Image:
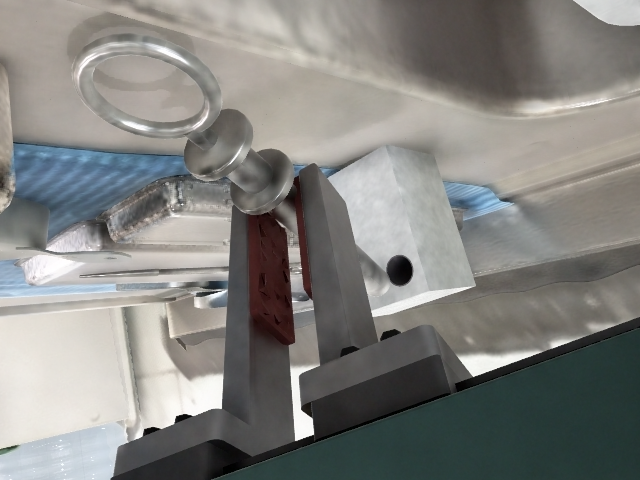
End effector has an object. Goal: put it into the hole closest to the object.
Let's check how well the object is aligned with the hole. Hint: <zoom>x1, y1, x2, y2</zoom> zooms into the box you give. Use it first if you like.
<zoom>350, 220, 460, 330</zoom>
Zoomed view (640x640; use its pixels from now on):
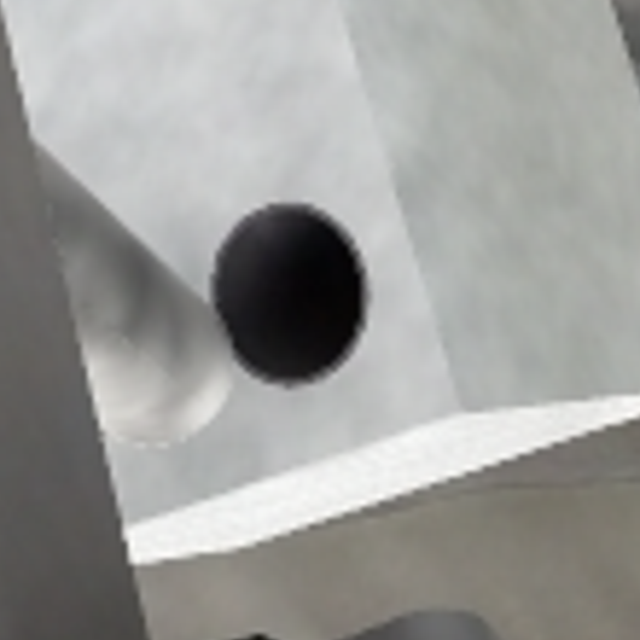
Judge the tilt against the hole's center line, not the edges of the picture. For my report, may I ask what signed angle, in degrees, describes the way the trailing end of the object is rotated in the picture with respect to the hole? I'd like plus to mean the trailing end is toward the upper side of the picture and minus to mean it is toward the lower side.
+22.0°
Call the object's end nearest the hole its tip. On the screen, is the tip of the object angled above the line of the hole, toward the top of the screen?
No
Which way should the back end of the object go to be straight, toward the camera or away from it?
Away from the camera, by 13.3°.
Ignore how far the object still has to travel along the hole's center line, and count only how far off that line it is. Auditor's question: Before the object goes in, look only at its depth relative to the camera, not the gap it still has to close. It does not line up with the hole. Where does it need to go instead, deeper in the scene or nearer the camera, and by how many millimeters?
Deeper in the scene, 3.4 mm
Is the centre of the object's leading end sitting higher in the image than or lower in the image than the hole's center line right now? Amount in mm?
Lower, 4.7 mm
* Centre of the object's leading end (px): (168,377)
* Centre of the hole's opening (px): (288,294)
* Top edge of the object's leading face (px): (174,302)
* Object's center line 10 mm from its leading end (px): (100,320)
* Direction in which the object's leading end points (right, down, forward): [0.48, 0.40, 0.78]
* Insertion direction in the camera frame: [0.67, 0.01, 0.74]
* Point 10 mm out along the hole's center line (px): (199,299)
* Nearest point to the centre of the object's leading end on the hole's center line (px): (117,304)
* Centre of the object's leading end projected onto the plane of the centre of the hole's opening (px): (337,362)
